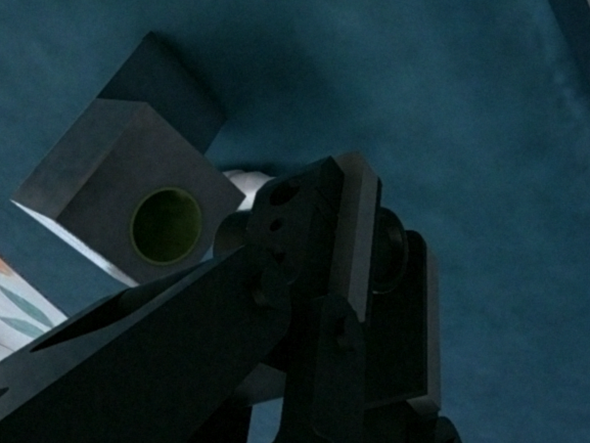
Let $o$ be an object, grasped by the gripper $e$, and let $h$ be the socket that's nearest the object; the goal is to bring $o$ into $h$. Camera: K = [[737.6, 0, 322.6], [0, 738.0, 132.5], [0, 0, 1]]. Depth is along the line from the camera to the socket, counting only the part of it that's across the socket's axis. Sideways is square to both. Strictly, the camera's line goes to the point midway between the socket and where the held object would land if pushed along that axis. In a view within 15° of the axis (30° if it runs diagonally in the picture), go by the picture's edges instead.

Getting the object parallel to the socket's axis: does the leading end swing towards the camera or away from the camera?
Away

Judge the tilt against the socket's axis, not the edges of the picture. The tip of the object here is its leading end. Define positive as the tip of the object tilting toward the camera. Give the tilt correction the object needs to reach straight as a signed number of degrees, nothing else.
-6

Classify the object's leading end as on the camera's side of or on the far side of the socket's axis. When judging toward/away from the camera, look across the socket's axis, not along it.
Camera's side

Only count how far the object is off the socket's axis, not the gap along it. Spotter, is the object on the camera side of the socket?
Yes

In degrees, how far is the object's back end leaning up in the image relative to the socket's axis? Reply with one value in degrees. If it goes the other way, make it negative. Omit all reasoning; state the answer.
+13

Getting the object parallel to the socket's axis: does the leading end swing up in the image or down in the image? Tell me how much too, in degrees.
Up, 13°

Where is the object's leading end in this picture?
x=241, y=250

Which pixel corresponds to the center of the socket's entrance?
x=167, y=226

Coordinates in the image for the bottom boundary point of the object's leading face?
x=233, y=289

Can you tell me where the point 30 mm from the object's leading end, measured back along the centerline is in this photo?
x=345, y=249

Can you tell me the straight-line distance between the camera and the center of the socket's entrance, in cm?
20.1 cm

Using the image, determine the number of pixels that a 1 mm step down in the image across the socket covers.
3.9

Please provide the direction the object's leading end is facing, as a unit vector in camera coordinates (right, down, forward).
[-0.75, 0.11, 0.66]

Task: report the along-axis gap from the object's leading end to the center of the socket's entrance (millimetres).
39.4 mm

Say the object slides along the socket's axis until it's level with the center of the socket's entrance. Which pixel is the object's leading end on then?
x=162, y=221

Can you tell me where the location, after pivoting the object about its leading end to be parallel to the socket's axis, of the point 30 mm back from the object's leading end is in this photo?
x=326, y=280

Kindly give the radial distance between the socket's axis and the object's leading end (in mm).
2.0 mm
